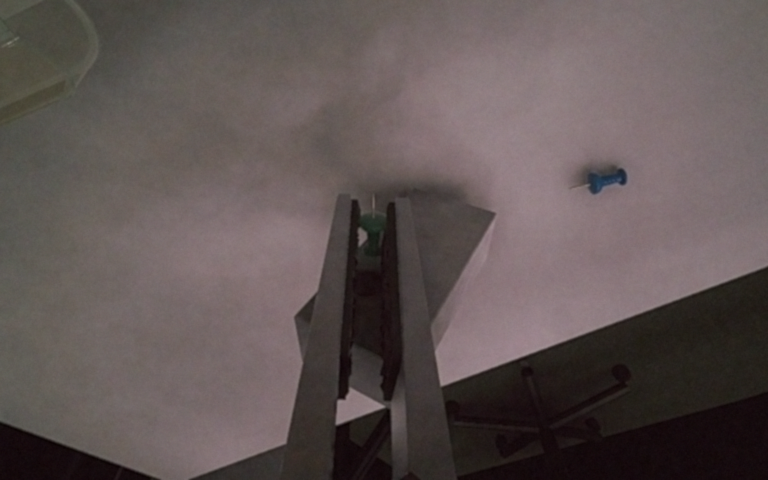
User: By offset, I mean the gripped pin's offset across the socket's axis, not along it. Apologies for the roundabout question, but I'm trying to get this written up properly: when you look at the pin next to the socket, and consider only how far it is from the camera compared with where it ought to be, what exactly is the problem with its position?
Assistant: It's too far from the camera

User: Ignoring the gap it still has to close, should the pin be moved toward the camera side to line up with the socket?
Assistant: Yes

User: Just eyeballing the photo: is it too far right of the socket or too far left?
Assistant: It's too far right.

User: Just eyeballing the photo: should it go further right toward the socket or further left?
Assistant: It should go further left.

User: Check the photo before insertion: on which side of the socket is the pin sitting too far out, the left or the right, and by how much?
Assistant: The right, 2.2 mm
